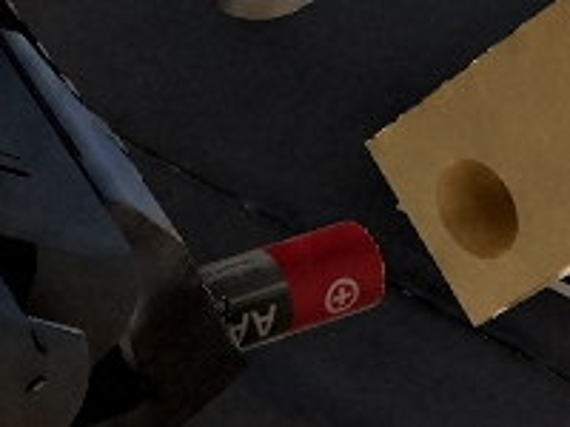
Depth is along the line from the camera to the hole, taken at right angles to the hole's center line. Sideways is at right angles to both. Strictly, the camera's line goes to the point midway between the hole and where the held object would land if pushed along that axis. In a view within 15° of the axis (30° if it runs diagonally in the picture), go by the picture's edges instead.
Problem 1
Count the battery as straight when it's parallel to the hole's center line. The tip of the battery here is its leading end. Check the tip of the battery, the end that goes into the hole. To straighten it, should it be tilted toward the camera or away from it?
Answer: Away from it

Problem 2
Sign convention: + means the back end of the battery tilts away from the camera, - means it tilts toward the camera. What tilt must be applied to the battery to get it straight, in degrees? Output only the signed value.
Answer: -11

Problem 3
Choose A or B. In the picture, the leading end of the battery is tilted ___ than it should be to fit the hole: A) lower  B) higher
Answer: A

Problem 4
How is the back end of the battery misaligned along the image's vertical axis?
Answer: Tilted up
